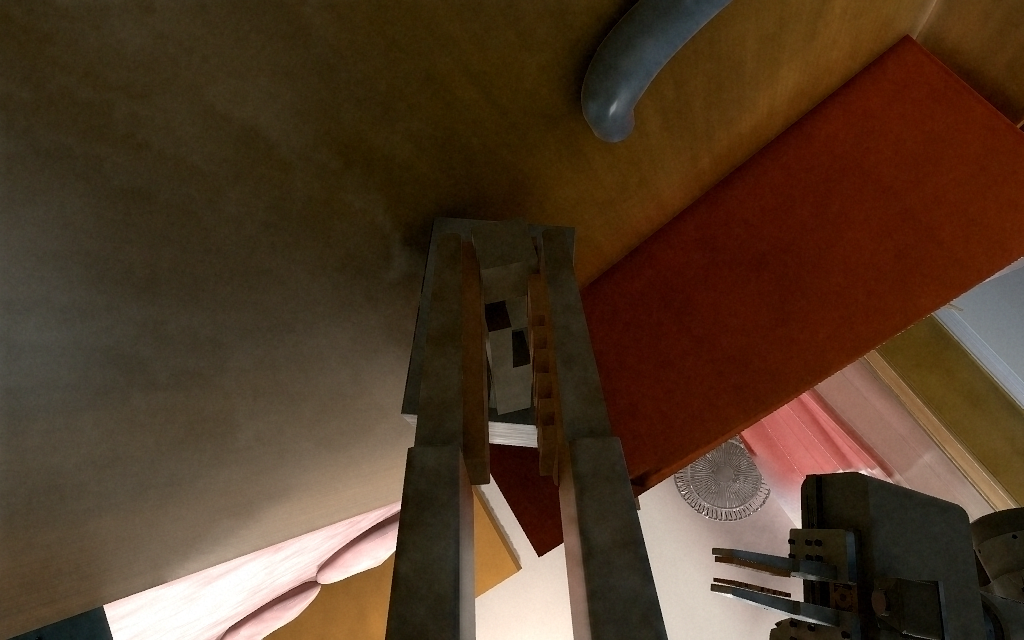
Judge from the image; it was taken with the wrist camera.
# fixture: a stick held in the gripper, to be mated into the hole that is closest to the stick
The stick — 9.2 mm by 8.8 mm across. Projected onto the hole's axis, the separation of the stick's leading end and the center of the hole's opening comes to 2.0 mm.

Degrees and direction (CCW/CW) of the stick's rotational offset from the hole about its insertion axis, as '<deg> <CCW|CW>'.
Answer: 19 CCW

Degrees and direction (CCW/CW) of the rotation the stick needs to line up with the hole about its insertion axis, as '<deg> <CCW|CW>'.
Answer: 19 CW

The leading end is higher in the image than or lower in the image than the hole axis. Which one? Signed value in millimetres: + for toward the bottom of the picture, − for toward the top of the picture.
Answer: 2

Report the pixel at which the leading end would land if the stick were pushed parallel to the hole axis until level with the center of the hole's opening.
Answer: [510, 398]

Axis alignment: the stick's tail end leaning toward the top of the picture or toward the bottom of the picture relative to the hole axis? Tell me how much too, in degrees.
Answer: Up, 7 degrees

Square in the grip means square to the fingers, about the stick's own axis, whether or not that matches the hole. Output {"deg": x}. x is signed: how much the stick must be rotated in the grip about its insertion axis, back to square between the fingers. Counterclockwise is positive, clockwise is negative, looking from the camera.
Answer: {"deg": -11}

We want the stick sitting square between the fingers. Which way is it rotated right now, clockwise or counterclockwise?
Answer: Right now it's rotated counterclockwise, by 11°.

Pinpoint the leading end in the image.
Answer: [510, 396]

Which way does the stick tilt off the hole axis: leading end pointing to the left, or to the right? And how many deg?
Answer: 0 degrees

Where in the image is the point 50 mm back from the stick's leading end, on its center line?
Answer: [506, 310]

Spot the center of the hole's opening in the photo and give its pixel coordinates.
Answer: [510, 390]

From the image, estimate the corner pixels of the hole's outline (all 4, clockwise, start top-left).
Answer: [492, 370], [530, 374], [527, 410], [488, 407]

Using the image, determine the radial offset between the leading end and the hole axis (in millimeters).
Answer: 2 mm
